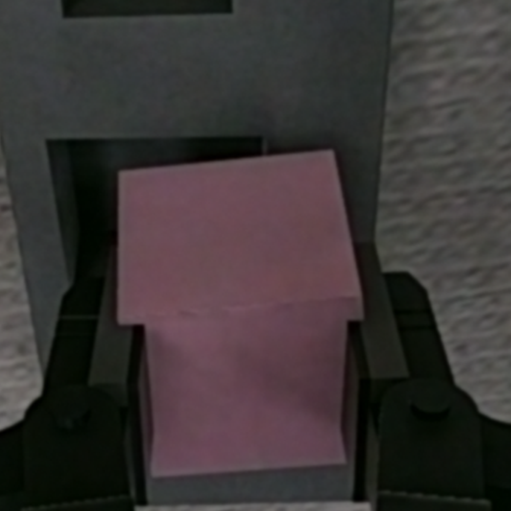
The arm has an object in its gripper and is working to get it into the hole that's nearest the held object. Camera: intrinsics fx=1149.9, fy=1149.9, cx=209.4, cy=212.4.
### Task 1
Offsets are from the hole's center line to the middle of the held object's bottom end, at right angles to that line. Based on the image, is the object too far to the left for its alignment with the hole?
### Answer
No
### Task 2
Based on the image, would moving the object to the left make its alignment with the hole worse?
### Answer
No
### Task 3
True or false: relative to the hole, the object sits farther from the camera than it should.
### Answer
False
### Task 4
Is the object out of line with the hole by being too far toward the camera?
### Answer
Yes
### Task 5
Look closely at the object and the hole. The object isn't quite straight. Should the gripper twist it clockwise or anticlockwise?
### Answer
clockwise
